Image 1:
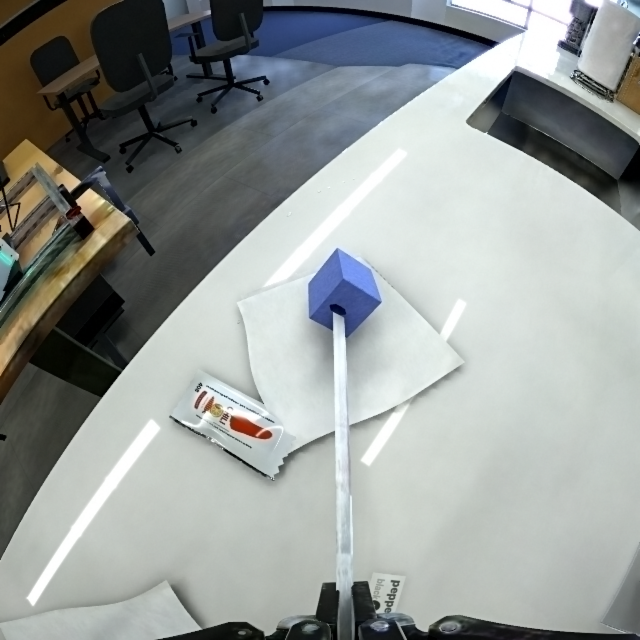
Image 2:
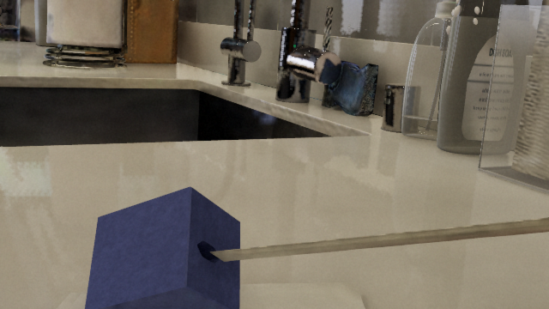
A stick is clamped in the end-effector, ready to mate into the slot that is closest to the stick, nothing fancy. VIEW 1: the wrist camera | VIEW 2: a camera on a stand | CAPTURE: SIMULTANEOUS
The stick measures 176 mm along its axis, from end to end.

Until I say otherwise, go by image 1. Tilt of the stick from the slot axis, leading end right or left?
Right

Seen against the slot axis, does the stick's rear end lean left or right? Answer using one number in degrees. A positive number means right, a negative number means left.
-4

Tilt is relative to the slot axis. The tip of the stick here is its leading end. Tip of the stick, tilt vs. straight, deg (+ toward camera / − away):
7°

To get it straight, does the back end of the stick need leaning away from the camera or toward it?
Toward the camera

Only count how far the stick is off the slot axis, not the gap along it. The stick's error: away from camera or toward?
Away from the camera.

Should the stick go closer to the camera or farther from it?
Closer
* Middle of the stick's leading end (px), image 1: (338, 314)
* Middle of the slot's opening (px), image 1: (337, 309)
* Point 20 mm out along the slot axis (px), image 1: (340, 330)
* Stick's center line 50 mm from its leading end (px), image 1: (341, 384)
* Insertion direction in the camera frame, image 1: [-0.04, -0.62, 0.79]
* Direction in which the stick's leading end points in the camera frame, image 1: [0.01, -0.72, 0.70]
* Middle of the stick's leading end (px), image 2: (217, 256)
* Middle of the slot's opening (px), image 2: (208, 252)
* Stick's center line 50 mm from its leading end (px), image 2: (361, 243)
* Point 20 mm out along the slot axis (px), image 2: (261, 237)
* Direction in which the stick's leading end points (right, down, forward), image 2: [-0.88, 0.15, 0.45]
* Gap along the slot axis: 2 mm
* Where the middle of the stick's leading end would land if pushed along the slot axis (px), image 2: (211, 258)
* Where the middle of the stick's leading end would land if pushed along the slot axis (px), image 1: (338, 312)
